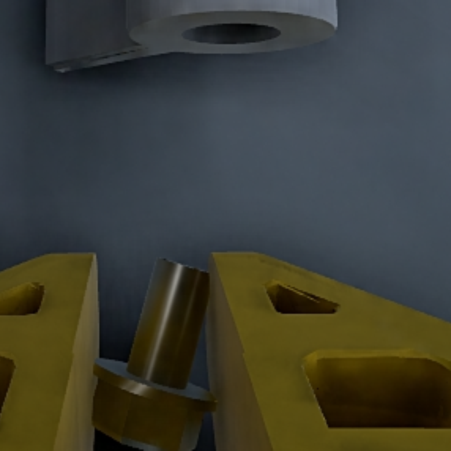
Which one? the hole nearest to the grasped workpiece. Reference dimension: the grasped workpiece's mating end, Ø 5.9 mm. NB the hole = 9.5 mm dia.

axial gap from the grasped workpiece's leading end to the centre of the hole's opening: 22 mm
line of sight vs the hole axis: 78°
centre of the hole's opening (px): (231, 34)
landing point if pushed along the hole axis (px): (182, 50)
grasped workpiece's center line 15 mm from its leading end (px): (144, 421)
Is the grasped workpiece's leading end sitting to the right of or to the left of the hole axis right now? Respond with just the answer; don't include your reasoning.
left
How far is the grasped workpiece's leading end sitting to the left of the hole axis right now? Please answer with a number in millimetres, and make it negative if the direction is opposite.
5
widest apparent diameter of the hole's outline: 99 px
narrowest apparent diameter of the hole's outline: 21 px
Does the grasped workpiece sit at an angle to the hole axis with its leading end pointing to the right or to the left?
right
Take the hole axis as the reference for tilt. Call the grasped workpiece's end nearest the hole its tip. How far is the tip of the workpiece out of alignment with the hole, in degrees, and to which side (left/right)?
16 degrees, right
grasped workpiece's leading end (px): (185, 265)
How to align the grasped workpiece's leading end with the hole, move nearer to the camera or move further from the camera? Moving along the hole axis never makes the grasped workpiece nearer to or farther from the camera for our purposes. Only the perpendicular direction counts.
nearer
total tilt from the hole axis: 16°
